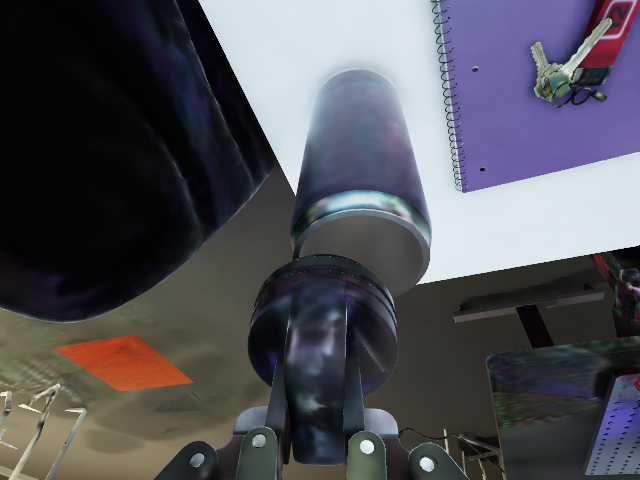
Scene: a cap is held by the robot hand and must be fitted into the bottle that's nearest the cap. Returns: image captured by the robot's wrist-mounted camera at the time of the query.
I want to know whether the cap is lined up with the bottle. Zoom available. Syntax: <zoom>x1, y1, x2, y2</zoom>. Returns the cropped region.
<zoom>70, 90, 460, 480</zoom>
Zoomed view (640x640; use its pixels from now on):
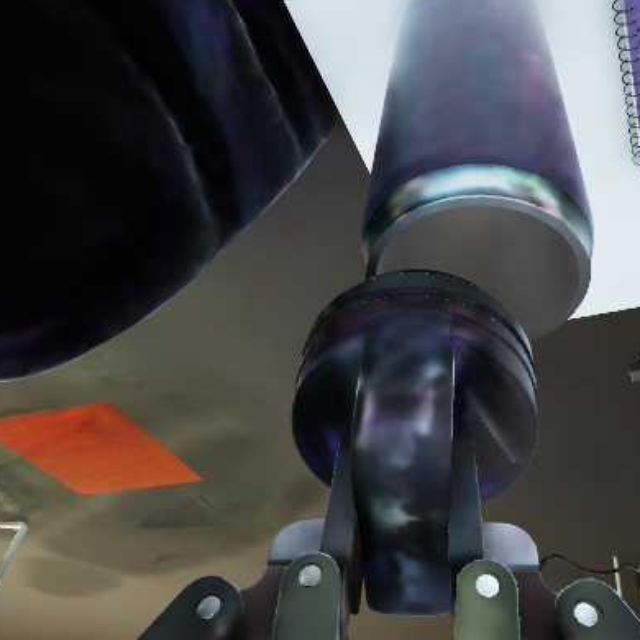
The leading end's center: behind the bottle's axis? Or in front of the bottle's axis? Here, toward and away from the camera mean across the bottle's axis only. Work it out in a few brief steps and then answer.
Leading end at [418, 353], bottle at [476, 283]
Gap along the axis ≈ 16.9 mm
Pushed straight in, it lands at [420, 316]
Its miss has a component of 34.7 px away from the viewer
Scale that way ≈ 1.85 px/mm
Offset = 34.7 / 1.85 = 18.8 mm
Answer: Behind
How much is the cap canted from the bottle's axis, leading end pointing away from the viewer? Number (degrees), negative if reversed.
15
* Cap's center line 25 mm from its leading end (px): [415, 405]
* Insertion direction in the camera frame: [0.06, -0.68, 0.73]
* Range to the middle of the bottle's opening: 20.5 cm
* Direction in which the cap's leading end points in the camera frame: [0.06, -0.48, 0.88]
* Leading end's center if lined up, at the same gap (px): [477, 321]
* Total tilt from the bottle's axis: 15°
